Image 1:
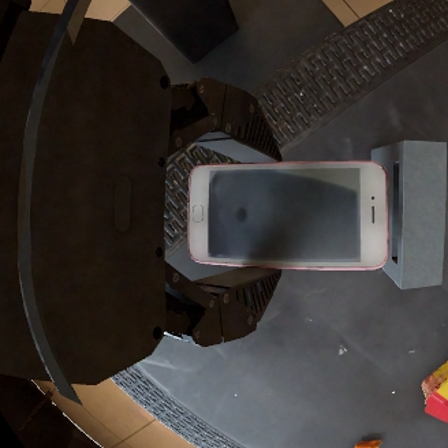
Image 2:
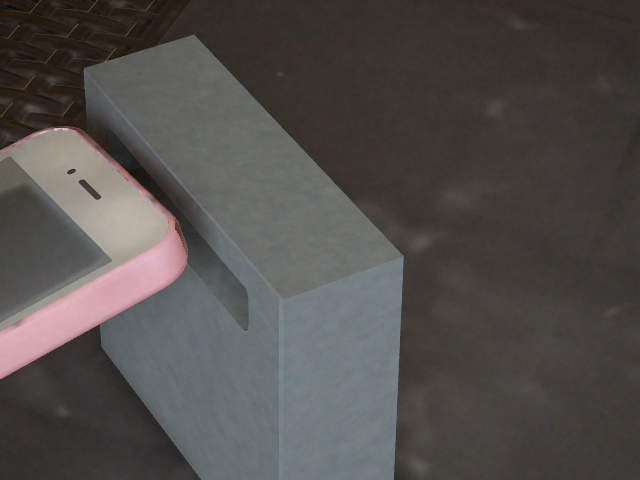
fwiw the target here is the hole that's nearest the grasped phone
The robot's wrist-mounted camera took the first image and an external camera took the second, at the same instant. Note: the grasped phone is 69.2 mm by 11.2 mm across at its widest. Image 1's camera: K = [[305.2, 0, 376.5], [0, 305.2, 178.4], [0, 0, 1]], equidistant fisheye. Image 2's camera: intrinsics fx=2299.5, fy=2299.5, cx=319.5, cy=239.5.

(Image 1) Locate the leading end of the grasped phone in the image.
[388, 214]
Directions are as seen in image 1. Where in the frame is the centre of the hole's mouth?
[395, 213]
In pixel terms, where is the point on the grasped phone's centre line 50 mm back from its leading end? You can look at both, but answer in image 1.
[310, 215]
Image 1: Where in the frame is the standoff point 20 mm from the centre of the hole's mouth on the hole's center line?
[367, 214]
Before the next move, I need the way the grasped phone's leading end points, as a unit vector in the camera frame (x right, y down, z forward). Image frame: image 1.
[1.00, -0.01, 0.05]
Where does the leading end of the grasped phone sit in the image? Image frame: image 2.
[134, 186]
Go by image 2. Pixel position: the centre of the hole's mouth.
[175, 227]
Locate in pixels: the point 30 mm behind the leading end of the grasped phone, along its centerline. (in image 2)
[20, 248]
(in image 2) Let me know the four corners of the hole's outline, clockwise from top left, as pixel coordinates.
[107, 125], [248, 291], [248, 336], [110, 169]
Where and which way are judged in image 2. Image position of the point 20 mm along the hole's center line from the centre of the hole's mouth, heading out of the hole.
[98, 253]
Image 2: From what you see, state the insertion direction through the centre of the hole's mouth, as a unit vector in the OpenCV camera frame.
[0.87, -0.31, 0.39]
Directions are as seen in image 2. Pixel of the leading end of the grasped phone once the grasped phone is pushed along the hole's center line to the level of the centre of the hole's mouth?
[171, 174]
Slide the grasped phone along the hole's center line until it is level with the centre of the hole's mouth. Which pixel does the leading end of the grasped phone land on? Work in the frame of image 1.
[402, 214]
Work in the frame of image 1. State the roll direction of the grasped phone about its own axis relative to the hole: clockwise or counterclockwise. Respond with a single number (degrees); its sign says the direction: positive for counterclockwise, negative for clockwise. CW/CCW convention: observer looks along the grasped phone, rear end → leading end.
10.0
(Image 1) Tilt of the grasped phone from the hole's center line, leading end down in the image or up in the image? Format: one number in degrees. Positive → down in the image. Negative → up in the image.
0.5
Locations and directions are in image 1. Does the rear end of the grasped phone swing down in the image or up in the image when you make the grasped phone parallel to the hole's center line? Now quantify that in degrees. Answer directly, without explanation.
down, 0.5 degrees
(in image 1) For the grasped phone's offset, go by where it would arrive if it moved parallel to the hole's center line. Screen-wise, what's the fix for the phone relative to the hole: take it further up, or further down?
Take it further up on the screen.
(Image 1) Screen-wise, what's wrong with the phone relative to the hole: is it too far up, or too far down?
It's too far down on the screen.
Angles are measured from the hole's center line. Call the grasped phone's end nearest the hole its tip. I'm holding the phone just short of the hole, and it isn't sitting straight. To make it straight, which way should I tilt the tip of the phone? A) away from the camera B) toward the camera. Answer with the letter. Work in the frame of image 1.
A
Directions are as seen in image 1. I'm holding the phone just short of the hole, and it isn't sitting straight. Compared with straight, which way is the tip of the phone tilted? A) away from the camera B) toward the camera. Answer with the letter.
B
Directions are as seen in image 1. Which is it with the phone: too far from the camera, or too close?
Too close to the camera, 14.8 mm.
